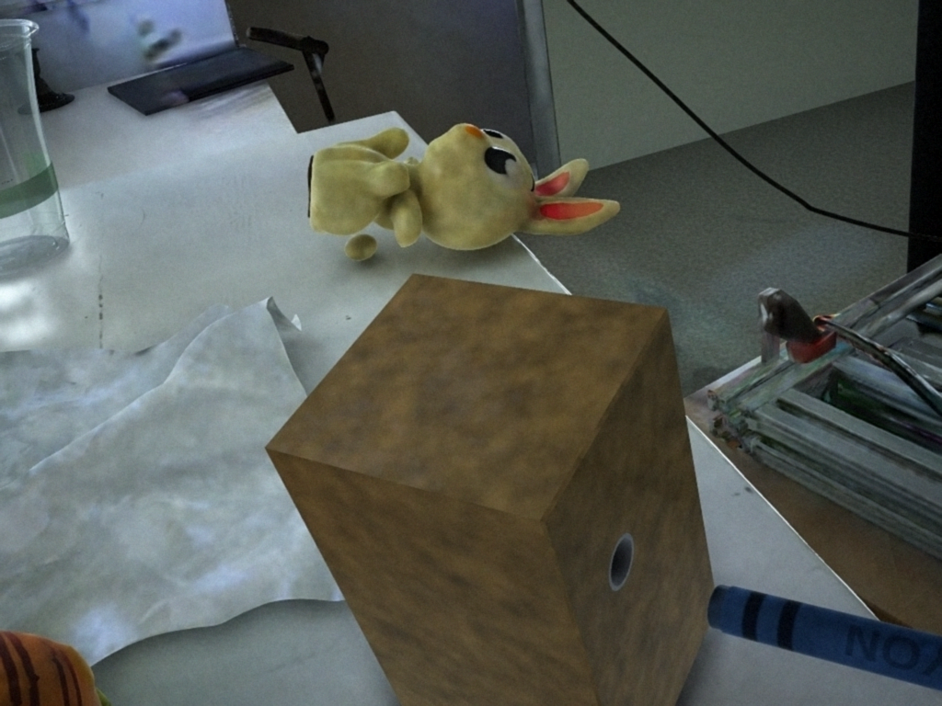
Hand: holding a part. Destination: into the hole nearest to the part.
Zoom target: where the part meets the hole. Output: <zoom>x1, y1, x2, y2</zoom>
<zoom>470, 286, 890, 706</zoom>
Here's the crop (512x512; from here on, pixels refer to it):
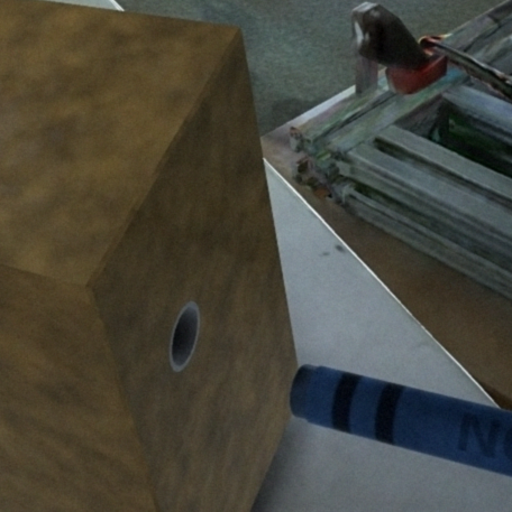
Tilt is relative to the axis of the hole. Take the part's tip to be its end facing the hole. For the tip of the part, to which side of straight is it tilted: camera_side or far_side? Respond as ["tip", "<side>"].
["tip", "far_side"]
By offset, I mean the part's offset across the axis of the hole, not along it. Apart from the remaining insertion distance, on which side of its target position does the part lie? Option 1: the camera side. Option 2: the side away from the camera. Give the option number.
1
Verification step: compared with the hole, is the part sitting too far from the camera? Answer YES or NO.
NO
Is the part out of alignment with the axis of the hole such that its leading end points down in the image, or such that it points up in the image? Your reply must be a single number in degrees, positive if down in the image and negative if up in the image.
2
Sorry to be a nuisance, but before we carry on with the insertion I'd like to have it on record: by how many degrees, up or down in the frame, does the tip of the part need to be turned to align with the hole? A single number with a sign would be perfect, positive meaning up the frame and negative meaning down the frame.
+2°
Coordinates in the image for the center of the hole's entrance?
(184, 336)
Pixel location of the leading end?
(298, 390)
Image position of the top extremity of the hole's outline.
(192, 307)
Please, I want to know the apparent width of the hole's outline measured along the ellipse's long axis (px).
61 px
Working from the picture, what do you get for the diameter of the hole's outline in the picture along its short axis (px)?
22 px
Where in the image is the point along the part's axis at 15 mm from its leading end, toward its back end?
(407, 417)
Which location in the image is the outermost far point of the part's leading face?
(306, 392)
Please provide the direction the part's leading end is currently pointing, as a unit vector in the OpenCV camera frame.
[-0.82, -0.11, 0.56]
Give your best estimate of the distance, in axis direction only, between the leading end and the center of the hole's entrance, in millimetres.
18.5 mm
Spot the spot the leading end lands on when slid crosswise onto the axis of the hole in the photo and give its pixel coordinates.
(306, 370)
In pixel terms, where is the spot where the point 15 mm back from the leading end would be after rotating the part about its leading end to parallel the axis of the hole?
(408, 421)
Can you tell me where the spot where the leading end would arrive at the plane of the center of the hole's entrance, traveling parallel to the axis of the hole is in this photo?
(175, 355)
